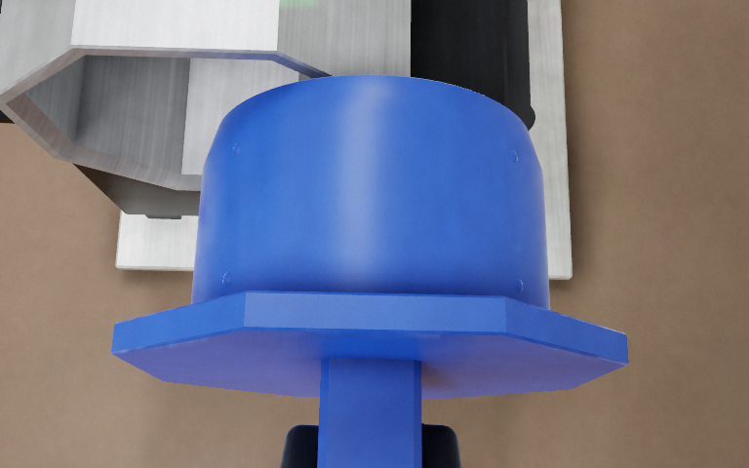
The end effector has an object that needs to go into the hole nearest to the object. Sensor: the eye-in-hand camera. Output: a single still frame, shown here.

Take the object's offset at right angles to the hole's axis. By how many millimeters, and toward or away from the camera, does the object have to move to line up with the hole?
6 mm away from the camera.
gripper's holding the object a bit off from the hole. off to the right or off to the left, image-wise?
to the right
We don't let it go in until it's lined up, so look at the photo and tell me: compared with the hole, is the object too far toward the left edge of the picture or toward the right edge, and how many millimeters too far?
Toward the right edge, 24 mm
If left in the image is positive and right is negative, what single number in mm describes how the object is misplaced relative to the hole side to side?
-24 mm
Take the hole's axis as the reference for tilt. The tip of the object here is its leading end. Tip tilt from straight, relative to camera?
3.9° away from the camera.
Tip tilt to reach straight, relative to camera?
3.9° toward the camera.
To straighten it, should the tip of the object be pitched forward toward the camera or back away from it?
The tip should be pitched forward toward the camera.
